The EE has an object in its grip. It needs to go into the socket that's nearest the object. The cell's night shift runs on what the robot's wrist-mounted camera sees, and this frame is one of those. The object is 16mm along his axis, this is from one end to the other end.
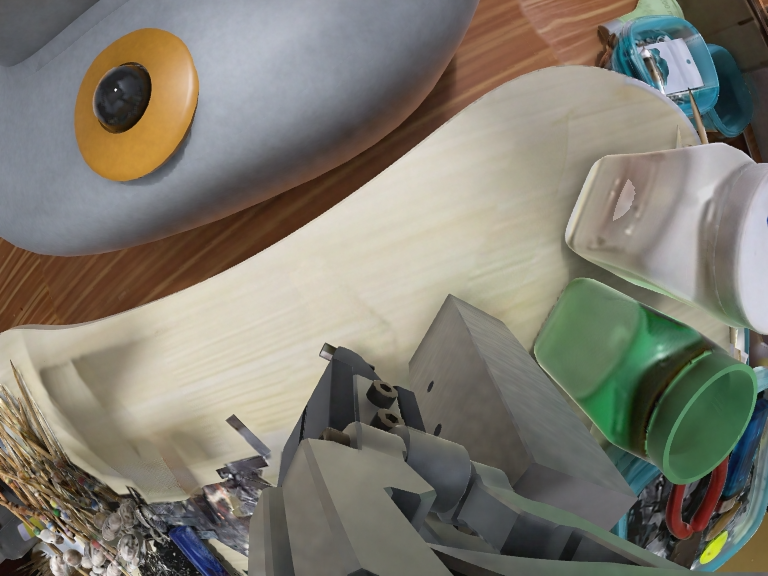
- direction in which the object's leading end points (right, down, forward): [0.88, 0.46, 0.14]

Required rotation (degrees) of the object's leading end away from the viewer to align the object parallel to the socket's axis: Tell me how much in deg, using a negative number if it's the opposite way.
-4
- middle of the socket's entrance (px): (437, 430)
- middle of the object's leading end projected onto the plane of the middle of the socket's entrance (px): (451, 410)
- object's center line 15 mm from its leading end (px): (326, 351)
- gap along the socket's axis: 28.0 mm

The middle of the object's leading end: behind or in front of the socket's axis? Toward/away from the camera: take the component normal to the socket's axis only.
in front

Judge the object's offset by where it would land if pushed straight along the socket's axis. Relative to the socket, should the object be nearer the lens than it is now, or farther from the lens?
Farther
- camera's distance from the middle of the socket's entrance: 13.1 cm
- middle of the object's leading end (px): (371, 373)
